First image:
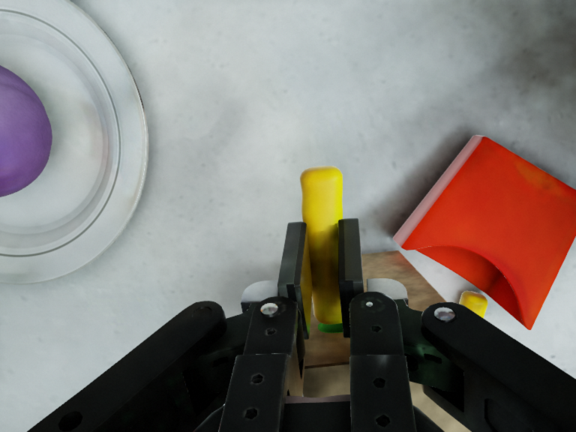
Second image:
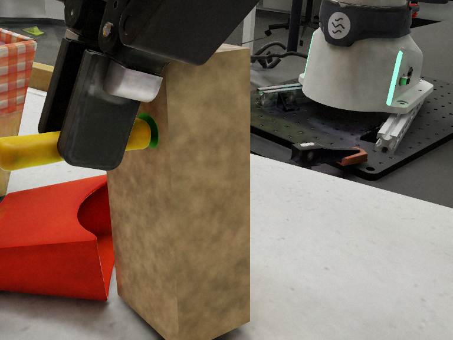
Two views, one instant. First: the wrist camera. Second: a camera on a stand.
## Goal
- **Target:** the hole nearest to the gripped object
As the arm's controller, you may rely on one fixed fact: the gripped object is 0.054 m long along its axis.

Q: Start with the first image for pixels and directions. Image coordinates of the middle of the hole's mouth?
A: [340, 325]
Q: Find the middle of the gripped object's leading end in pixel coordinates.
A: [333, 320]
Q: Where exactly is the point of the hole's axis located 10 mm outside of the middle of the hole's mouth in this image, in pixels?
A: [338, 298]
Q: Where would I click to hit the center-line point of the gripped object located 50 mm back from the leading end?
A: [321, 179]
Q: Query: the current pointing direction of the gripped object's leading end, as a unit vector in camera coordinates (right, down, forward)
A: [0.10, 0.97, 0.22]
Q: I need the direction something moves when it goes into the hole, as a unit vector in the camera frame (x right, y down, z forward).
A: [0.11, 0.98, 0.17]
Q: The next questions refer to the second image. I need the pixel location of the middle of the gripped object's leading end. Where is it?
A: [145, 131]
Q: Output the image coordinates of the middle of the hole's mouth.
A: [147, 130]
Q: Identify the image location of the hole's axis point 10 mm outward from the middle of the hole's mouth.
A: [124, 135]
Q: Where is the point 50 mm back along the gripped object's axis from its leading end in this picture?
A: [9, 152]
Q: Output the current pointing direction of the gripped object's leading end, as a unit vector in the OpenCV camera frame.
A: [0.80, -0.17, 0.58]
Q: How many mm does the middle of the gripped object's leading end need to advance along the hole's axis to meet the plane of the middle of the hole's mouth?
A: 2.3 mm
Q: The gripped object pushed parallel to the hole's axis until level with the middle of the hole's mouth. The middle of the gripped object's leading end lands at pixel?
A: [150, 130]
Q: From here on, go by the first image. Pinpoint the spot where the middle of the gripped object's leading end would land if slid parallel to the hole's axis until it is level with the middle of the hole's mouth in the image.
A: [334, 326]
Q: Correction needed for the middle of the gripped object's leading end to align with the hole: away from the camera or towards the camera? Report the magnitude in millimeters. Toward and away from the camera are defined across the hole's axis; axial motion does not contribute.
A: away, 0.5 mm
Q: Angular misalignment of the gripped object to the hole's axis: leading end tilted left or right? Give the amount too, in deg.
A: 0°
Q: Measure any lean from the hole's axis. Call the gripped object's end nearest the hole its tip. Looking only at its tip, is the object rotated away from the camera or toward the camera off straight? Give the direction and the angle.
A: Away from the camera, 3°
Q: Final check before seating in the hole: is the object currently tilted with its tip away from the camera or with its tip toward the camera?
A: It is tilted with its tip 3° away from the camera.
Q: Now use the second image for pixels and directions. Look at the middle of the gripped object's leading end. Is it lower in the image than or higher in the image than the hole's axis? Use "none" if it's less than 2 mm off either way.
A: none
